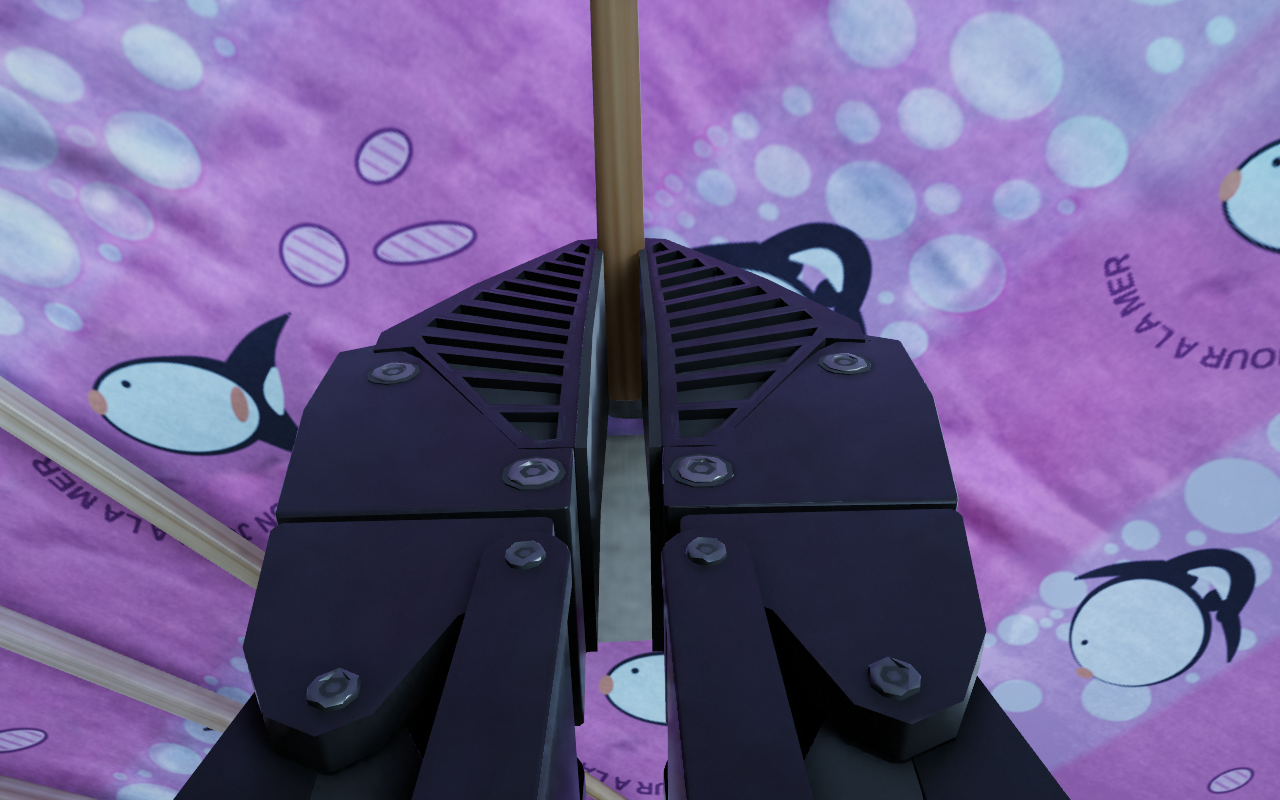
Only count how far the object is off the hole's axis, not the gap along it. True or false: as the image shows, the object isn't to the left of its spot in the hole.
False
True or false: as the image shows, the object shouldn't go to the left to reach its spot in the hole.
True
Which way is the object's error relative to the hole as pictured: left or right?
Left
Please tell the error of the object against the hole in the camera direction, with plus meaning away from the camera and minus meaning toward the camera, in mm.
-2 mm
